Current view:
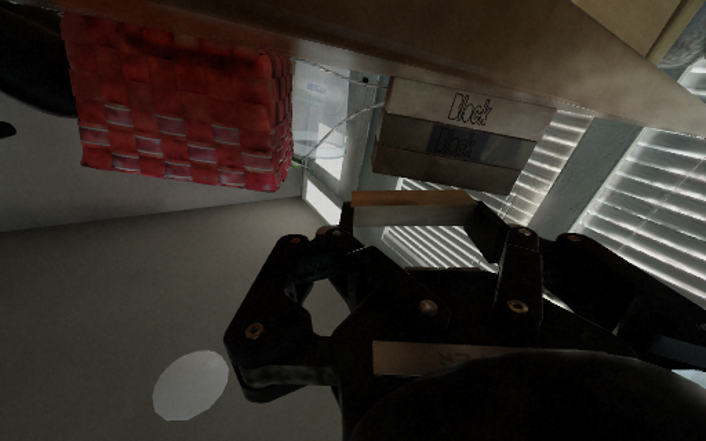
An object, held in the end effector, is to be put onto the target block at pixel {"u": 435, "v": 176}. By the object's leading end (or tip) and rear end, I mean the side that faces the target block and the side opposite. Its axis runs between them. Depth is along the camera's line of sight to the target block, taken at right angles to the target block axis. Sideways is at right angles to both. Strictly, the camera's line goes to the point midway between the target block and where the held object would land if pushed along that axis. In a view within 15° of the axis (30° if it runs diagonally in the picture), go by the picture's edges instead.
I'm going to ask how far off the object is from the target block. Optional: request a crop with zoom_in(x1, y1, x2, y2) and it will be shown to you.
zoom_in(270, 40, 600, 370)
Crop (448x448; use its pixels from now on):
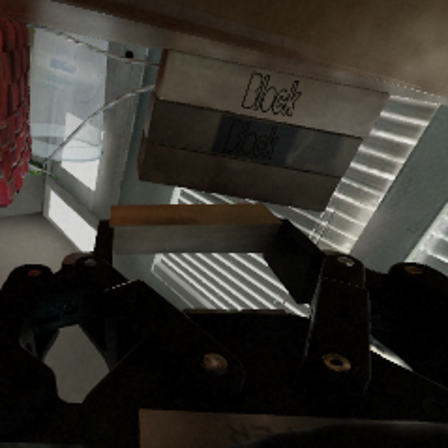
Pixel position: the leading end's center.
(190, 213)
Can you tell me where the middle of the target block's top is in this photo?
(224, 186)
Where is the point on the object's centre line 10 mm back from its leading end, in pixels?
(189, 232)
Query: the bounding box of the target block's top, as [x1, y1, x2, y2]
[135, 161, 324, 213]
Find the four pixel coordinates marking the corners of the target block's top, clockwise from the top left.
(135, 161), (297, 190), (324, 213), (137, 180)
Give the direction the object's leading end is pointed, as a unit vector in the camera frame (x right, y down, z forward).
[-0.02, -0.88, -0.47]
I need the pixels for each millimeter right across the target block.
2.5
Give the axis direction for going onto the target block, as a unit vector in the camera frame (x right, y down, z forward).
[0.17, -0.85, -0.50]
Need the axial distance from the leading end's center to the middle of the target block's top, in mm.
17.6 mm
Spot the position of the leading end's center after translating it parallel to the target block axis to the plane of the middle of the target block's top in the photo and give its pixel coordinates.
(202, 177)
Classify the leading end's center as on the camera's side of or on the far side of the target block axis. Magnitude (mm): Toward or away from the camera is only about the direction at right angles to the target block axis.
Can't tell exactly from this view: probably between 1.0 mm to the camera's side and 11.0 mm to the far side. I'd look again from closer, or from another side.
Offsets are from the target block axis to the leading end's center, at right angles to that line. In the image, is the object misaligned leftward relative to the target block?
Yes
